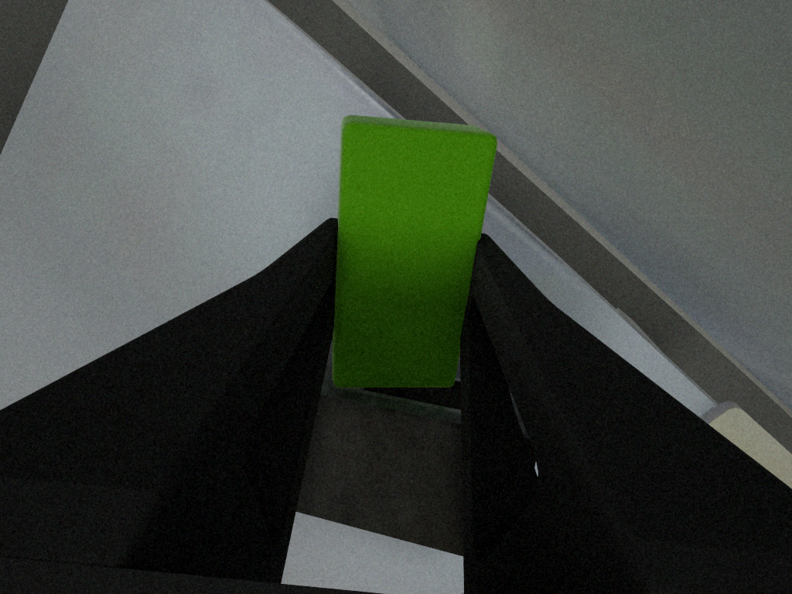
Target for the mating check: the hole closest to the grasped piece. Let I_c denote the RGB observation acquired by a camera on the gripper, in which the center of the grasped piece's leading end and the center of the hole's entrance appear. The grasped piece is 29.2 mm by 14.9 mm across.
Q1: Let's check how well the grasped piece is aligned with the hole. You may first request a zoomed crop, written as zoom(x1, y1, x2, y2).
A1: zoom(250, 20, 680, 450)
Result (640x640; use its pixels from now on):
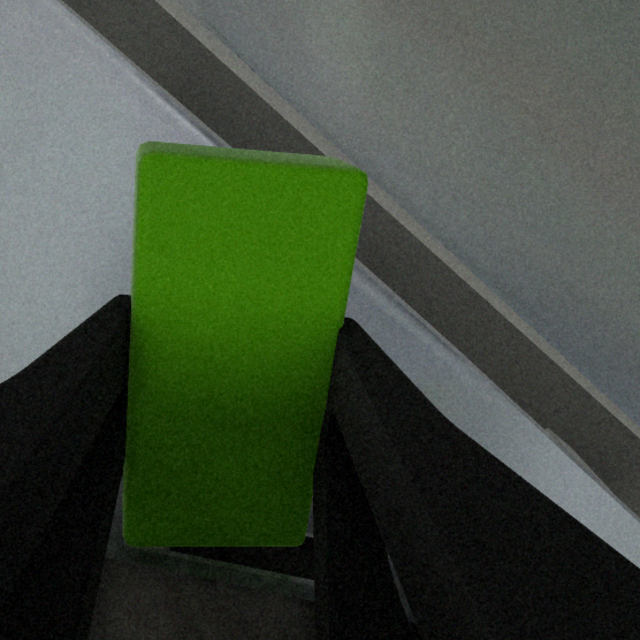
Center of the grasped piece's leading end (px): [210, 523]
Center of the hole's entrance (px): [243, 543]
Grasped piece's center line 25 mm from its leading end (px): [225, 386]
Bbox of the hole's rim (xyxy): [142, 510, 337, 583]
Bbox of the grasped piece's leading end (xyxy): [122, 498, 305, 551]
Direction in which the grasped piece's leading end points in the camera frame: [-0.09, 0.90, 0.43]
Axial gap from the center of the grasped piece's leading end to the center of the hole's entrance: 3 mm
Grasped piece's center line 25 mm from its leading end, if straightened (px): [226, 376]
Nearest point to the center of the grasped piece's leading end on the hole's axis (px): [245, 528]
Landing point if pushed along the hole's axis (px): [209, 539]
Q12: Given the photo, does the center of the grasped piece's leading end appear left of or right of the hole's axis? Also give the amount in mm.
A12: 6 mm left
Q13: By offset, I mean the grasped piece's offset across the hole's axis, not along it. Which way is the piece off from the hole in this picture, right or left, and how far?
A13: Left, 6 mm
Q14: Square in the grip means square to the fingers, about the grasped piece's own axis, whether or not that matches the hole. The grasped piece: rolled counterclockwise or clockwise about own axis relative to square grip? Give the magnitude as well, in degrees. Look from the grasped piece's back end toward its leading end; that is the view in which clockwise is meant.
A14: 9.3 degrees counterclockwise
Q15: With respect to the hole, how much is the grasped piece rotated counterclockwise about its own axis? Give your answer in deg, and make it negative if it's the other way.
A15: 21.8
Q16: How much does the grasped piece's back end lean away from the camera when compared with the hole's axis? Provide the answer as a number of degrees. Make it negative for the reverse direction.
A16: -11.4
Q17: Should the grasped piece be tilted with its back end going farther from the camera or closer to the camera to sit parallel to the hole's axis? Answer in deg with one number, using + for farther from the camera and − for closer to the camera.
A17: 11.4
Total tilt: 11.4 degrees
